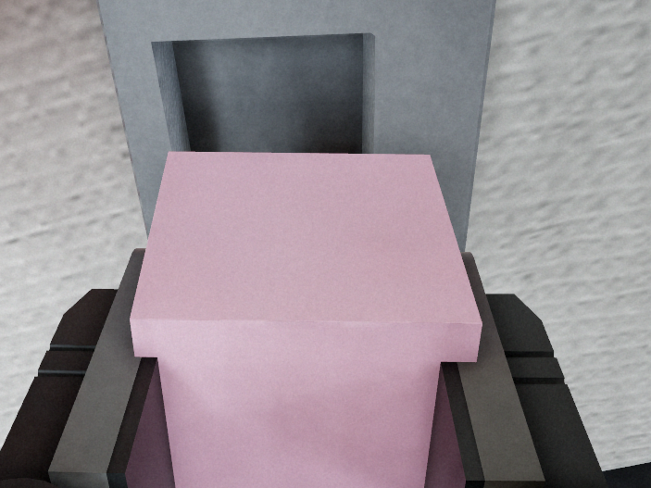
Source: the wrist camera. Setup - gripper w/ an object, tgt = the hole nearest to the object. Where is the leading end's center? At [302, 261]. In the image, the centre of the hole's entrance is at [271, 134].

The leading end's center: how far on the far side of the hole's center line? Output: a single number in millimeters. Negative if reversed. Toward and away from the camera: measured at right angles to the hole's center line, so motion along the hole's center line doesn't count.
0.5
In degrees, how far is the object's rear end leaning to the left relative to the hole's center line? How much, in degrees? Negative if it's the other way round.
3
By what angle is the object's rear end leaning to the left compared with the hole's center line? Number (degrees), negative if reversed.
3
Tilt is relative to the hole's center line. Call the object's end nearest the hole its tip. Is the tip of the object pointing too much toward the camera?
No
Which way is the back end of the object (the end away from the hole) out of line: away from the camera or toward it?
Toward it
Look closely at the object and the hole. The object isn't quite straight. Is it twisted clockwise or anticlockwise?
clockwise
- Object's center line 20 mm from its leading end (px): [299, 353]
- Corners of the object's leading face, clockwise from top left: [168, 151], [433, 150], [414, 353], [193, 352]
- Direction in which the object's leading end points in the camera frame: [0.02, -0.56, 0.83]
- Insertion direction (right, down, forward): [-0.03, -0.63, 0.77]
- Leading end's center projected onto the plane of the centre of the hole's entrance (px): [295, 136]
